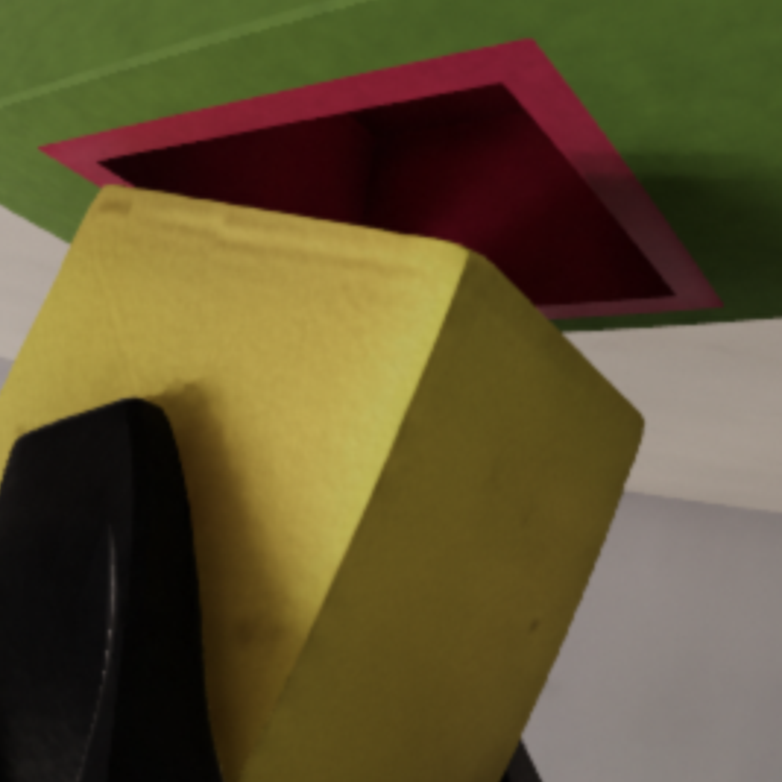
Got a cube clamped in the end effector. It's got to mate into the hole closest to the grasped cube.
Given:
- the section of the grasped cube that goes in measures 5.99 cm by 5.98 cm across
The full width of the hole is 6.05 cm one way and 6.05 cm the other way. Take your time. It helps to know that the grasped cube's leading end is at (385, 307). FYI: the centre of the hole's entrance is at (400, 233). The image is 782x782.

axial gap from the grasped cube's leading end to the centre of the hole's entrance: 10.0 mm
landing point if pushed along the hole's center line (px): (396, 240)
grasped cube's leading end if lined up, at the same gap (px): (389, 301)
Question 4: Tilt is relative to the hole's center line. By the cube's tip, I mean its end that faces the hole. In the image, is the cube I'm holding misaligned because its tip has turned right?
Yes
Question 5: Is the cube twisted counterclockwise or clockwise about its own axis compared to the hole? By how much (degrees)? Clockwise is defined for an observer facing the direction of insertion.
1 deg clockwise
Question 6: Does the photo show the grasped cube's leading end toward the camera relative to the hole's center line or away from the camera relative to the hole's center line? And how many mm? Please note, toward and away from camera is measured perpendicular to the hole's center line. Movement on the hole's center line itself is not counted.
2.7 mm away
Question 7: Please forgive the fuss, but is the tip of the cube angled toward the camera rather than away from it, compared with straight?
Yes
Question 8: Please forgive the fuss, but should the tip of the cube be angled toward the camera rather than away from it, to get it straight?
No
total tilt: 14 deg
